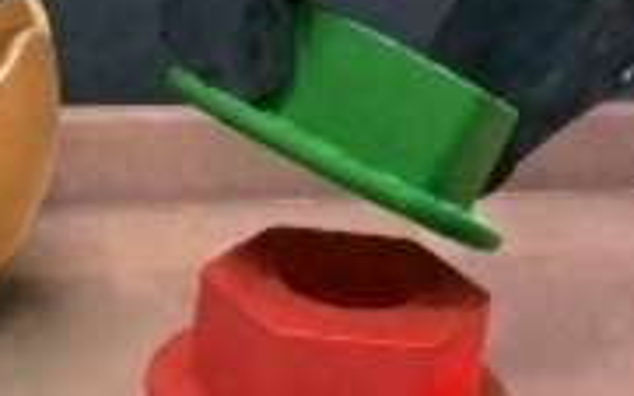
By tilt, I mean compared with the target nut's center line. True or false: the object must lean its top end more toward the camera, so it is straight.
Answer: True
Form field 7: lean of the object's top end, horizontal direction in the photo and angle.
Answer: Right, 19°
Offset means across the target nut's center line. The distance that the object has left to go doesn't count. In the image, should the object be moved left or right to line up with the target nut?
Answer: Right
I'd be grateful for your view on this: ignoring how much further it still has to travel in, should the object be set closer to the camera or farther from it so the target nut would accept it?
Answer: closer
